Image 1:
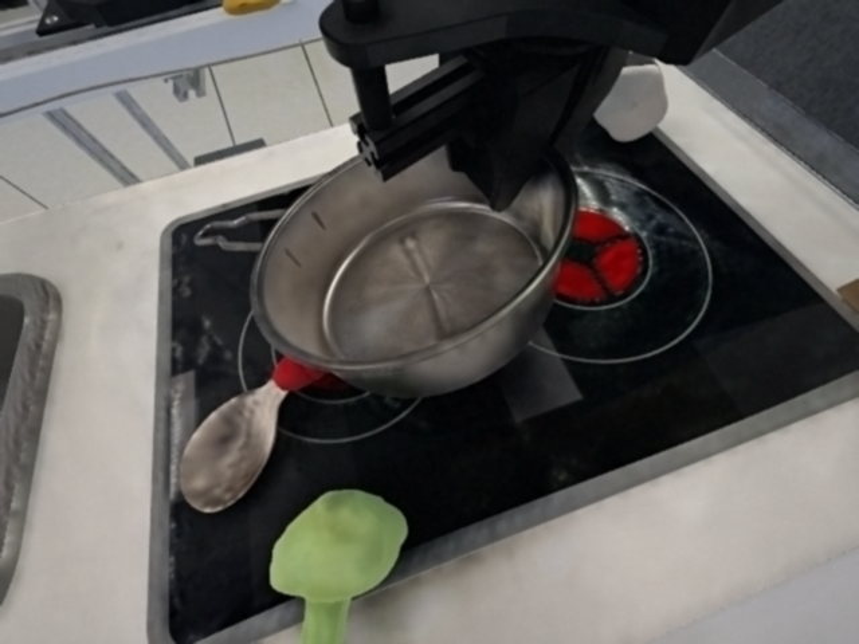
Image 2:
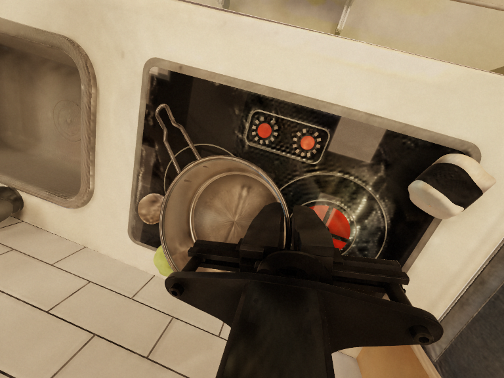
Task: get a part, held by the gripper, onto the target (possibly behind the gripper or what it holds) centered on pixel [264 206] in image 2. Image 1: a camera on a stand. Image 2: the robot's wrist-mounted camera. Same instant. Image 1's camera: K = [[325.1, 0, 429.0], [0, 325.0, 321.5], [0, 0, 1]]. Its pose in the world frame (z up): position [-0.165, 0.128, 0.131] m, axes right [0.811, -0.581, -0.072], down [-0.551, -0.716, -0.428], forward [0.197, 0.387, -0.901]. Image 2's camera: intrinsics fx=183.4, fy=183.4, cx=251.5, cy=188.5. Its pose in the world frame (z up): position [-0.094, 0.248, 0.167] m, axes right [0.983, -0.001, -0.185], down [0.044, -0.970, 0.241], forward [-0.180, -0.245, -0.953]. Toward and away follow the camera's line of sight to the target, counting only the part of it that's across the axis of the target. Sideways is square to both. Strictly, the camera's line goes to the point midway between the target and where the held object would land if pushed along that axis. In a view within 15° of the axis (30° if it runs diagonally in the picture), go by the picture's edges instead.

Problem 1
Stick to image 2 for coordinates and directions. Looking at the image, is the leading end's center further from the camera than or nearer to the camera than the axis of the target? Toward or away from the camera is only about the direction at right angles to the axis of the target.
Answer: further
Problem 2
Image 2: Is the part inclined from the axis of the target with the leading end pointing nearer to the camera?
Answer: no
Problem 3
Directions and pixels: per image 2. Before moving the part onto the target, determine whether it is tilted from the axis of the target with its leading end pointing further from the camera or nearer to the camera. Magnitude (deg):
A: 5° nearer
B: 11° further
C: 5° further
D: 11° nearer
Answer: B
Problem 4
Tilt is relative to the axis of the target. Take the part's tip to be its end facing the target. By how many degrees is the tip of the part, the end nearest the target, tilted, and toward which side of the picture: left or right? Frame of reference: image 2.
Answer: 11° to the right
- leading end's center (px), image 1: (428, 285)
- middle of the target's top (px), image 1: (462, 279)
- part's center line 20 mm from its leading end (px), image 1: (409, 246)
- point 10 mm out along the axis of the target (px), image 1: (463, 266)
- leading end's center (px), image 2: (234, 220)
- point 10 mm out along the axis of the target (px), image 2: (262, 209)
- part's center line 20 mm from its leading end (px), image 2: (225, 224)
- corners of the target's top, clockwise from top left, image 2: (149, 62), (476, 153), (363, 330), (131, 239)
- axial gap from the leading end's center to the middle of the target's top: 24 mm
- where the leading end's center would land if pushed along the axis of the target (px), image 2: (241, 210)
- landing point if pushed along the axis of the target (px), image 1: (432, 314)
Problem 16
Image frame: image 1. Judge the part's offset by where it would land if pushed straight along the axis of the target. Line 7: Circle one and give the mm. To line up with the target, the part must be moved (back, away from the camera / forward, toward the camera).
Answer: Back, away from the camera, 17 mm
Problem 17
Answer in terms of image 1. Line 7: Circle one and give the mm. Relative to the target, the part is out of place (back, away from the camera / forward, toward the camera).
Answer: Forward, toward the camera, 17 mm
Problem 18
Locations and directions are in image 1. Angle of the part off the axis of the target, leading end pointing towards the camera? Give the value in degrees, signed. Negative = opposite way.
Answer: 9
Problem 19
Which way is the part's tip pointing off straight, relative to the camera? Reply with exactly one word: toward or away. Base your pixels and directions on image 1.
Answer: toward
